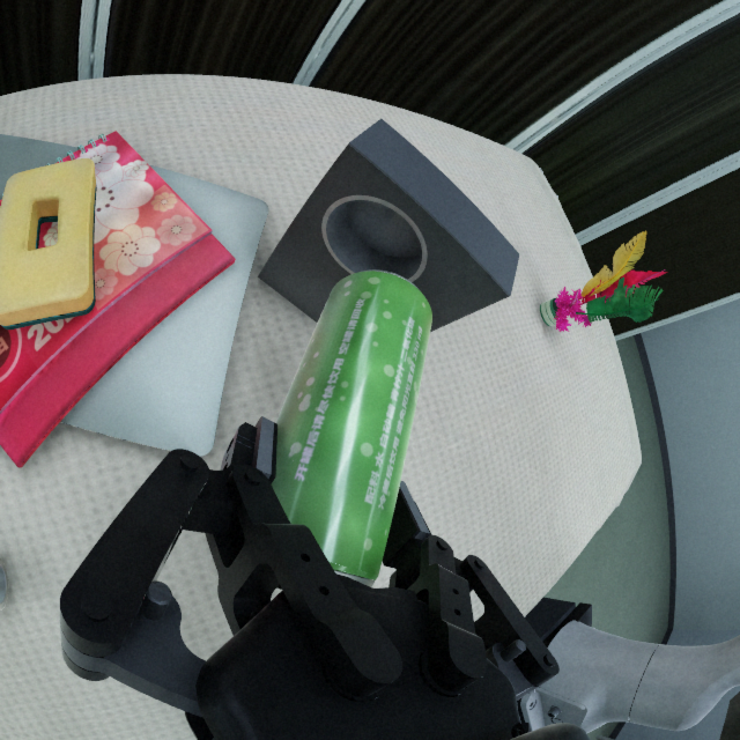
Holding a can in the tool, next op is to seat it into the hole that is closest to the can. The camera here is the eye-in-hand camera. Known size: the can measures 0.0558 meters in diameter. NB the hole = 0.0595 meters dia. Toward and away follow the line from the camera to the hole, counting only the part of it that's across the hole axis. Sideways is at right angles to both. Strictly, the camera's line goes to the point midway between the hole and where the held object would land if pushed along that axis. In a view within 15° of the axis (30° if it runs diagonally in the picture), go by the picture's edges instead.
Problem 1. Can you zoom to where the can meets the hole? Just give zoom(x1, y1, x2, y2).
zoom(70, 110, 530, 570)
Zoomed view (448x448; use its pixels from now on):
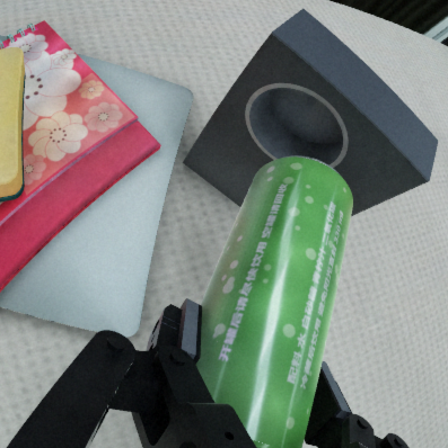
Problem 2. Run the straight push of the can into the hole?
Not yet. Tilt the can's tail end 8° left and 7° away from the camera, pivoting on its leading end. Shift the can 0.0222 m left and 0.0068 m toward the camera. Then guide it straight in.
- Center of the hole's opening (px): (294, 131)
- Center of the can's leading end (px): (304, 188)
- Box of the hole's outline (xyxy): [249, 87, 342, 169]
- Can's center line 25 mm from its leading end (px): (294, 222)
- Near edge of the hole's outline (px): (313, 96)
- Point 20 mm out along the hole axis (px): (279, 152)
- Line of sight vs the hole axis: 45°
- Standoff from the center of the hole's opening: 0.0277 m
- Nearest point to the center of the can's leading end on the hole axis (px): (273, 161)
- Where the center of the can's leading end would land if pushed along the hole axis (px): (322, 157)
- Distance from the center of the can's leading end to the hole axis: 0.0232 m
